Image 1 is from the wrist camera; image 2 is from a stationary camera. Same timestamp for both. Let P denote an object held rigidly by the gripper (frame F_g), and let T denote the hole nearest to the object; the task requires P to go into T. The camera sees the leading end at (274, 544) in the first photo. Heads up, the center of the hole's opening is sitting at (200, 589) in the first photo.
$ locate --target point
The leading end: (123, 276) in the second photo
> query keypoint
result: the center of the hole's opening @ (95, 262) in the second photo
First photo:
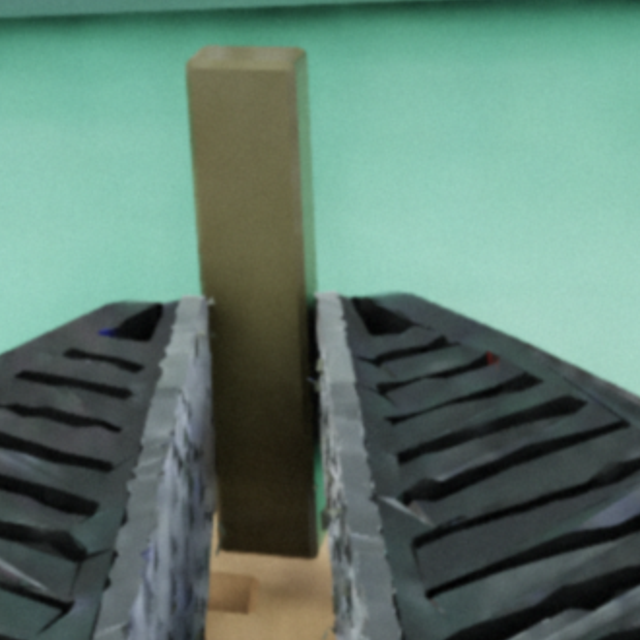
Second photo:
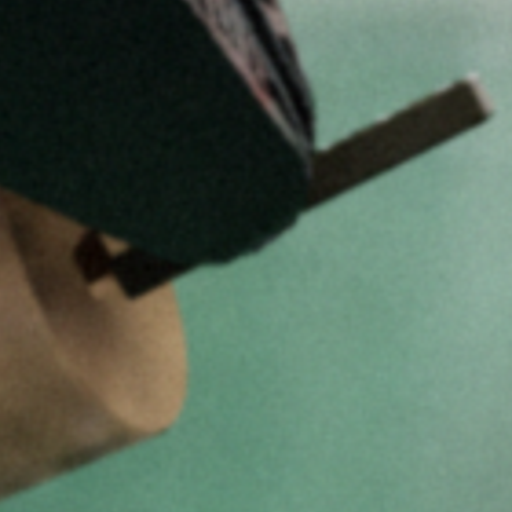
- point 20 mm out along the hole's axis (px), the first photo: (232, 275)
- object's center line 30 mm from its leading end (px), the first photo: (246, 52)
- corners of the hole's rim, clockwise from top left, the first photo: (147, 564), (260, 576), (255, 615), (139, 602)
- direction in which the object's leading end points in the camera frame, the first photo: [0.04, 0.94, 0.35]
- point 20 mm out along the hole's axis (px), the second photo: (330, 162)
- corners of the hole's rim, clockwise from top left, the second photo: (92, 221), (119, 270), (98, 303), (71, 254)
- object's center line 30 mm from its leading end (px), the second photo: (482, 94)
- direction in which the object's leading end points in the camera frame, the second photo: [-0.89, 0.45, 0.07]
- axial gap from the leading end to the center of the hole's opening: 3.1 mm
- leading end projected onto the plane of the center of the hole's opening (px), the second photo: (87, 291)
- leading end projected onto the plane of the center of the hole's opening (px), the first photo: (268, 589)

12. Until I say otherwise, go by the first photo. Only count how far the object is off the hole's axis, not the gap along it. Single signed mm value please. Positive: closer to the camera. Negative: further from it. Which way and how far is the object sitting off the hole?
-0.8

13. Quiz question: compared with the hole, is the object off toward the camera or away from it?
Away from it

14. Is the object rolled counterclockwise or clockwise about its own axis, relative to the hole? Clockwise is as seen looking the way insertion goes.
clockwise

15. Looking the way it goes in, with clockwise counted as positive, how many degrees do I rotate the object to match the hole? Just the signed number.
-11

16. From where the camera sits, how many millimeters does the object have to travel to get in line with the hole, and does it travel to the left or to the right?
4.0 mm, to the left

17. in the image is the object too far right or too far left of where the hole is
too far right

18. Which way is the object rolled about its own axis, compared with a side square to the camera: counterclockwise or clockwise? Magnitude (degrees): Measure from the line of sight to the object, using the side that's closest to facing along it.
clockwise, 16°

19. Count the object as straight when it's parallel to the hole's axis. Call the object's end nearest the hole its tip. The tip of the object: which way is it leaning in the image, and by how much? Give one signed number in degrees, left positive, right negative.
-9°

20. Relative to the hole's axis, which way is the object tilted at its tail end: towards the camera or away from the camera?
towards

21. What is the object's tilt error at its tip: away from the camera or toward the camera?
The tip is off by 2° away from the camera.

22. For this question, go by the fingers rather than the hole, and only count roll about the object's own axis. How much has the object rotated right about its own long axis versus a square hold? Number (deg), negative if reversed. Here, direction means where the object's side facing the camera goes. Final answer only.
-14

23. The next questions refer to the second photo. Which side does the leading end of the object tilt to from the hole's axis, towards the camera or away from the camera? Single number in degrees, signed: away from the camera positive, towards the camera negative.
-8

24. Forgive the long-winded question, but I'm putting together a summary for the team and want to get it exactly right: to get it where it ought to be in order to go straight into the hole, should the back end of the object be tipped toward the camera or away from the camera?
Toward
